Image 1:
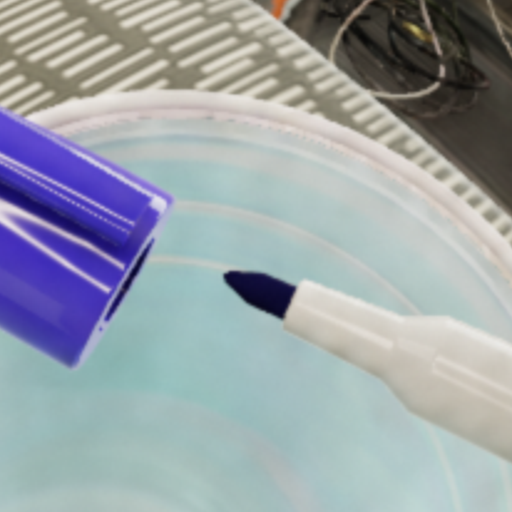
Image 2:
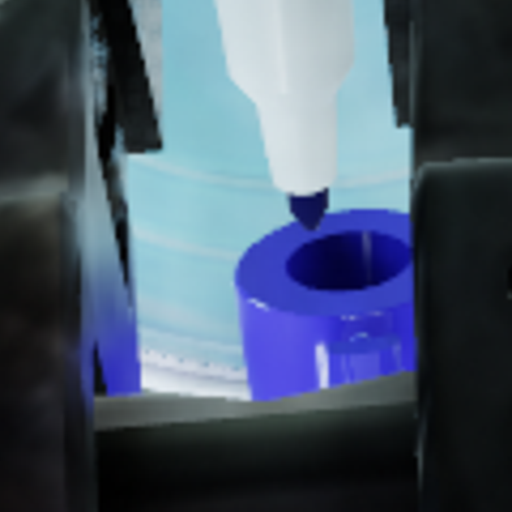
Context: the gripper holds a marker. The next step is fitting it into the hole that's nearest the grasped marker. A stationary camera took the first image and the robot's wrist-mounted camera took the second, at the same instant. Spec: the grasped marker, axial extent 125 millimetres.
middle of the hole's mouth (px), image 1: (126, 282)
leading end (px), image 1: (223, 274)
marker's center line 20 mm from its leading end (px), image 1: (406, 353)
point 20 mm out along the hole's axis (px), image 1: (295, 378)
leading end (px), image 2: (311, 230)
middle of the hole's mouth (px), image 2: (348, 262)
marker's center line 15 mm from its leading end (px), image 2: (298, 120)
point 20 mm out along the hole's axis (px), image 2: (332, 96)
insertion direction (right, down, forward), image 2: [0.09, 0.85, 0.52]
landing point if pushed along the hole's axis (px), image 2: (318, 298)
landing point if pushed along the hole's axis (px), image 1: (150, 234)
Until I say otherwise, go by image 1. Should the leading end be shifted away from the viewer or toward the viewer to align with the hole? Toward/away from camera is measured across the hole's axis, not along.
away
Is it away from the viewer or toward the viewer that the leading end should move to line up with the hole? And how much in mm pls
2 mm away
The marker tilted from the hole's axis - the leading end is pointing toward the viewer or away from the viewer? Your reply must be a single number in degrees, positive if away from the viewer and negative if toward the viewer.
+8
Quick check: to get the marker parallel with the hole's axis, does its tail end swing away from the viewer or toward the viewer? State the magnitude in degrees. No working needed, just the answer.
8° away
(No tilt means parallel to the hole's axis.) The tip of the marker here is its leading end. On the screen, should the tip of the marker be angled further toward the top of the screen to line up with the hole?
Yes
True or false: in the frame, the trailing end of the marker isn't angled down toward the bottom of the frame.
True
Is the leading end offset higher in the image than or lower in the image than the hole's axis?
higher
